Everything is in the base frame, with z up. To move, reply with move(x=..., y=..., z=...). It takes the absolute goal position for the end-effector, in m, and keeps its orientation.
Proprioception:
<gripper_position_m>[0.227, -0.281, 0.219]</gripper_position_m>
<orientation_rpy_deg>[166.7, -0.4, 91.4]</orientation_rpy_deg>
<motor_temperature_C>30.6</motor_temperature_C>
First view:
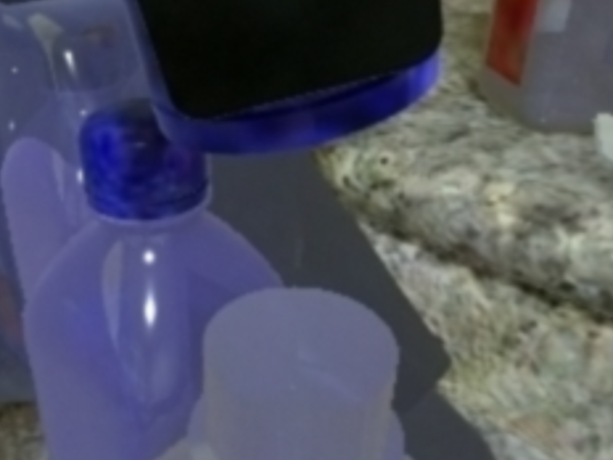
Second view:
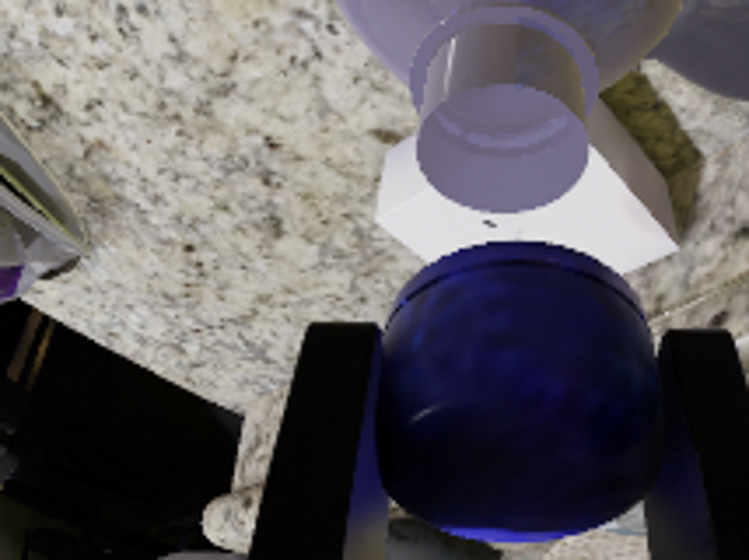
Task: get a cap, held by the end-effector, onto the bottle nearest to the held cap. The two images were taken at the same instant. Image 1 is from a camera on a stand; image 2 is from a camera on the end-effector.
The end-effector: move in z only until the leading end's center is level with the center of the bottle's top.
move(x=0.227, y=-0.281, z=0.184)
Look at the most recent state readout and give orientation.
[166.7, -0.4, 91.4]
